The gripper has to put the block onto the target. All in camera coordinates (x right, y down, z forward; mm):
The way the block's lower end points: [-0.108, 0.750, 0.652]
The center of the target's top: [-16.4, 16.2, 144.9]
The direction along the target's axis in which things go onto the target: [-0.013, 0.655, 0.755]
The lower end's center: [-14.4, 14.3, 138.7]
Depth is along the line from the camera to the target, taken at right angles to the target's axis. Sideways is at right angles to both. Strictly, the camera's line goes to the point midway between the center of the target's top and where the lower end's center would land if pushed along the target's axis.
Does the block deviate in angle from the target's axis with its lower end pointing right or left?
Left
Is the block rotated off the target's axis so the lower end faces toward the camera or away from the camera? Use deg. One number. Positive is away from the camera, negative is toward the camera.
-7
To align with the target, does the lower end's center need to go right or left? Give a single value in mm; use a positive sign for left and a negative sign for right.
1.4
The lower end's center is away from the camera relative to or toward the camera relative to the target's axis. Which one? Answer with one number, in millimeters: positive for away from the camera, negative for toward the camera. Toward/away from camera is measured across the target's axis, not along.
-2.9
